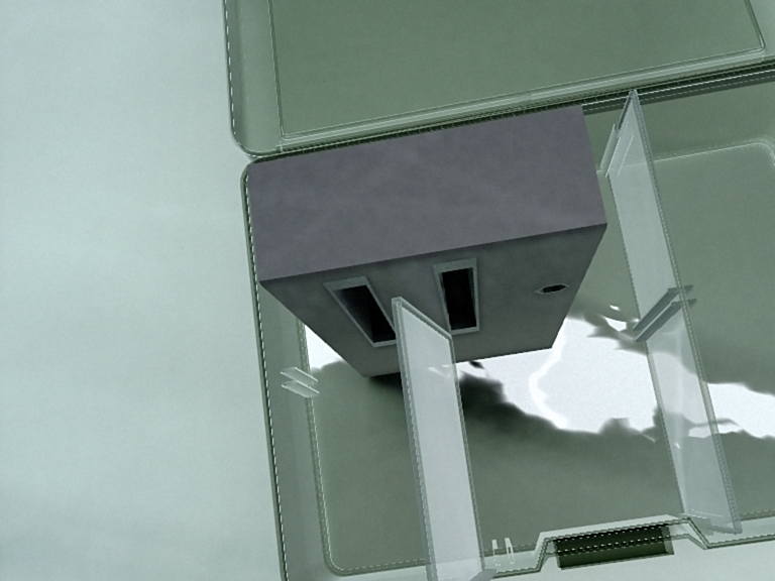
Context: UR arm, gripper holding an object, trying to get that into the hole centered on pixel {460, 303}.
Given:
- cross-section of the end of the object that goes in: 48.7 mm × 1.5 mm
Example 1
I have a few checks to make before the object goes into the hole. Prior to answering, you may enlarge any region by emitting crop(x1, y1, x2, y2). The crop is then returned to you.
crop(260, 111, 730, 581)
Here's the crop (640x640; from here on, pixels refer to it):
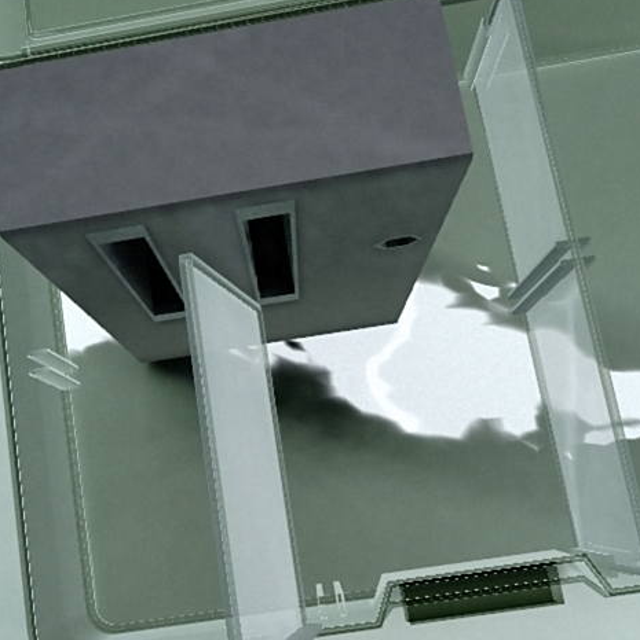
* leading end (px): (225, 283)
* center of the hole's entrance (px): (272, 262)
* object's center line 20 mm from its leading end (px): (243, 416)
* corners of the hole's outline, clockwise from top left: (242, 220), (289, 212), (295, 293), (260, 298)
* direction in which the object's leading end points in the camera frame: [-0.12, -0.96, 0.24]
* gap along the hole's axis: 2 mm
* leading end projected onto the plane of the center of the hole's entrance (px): (223, 270)
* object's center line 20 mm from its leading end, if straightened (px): (245, 415)
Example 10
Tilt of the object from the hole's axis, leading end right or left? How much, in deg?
1° right
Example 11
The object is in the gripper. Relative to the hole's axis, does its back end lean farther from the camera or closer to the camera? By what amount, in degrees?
1° farther
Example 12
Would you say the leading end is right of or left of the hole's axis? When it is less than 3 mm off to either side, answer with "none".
left
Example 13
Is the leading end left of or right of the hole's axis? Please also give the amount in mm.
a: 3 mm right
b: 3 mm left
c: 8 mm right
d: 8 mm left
d
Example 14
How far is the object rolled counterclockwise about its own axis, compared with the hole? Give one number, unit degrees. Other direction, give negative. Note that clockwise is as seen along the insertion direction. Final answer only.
9
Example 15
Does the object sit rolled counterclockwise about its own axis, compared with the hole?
yes
